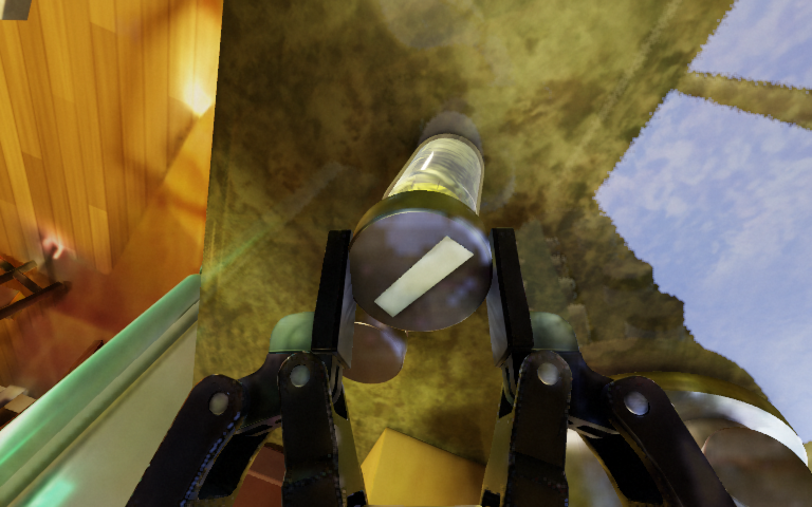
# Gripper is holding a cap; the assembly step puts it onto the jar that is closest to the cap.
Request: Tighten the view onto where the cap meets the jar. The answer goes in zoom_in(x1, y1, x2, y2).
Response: zoom_in(300, 40, 590, 330)
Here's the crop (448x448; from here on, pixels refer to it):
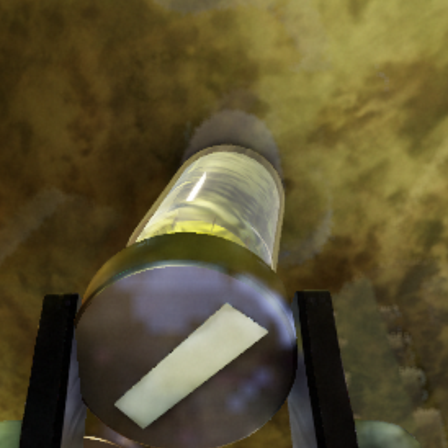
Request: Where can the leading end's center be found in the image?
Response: [185, 332]
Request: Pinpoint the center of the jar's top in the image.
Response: [190, 296]
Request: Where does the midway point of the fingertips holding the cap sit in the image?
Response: [182, 306]
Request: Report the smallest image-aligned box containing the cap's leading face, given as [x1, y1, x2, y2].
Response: [79, 231, 295, 415]
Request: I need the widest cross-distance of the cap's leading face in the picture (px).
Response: 215 px
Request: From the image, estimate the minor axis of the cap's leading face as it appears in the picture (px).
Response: 184 px
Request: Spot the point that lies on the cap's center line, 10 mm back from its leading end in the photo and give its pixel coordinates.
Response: [184, 358]
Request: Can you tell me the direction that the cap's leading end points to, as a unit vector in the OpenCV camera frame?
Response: [0.07, -0.51, 0.86]
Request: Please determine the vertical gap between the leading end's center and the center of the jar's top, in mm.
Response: 27.8 mm
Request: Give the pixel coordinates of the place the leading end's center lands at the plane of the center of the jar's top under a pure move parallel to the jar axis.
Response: [201, 277]
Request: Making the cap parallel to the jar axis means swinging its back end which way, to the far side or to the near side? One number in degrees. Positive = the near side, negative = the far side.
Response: -1
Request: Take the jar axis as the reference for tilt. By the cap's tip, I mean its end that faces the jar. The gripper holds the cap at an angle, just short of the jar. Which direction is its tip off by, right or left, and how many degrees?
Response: Left, 6 degrees
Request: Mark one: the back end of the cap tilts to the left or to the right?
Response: right
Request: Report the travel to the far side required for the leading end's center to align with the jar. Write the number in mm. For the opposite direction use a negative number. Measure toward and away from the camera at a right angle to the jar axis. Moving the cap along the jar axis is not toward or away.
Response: 6.3
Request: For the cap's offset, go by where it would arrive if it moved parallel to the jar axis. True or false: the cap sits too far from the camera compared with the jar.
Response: False
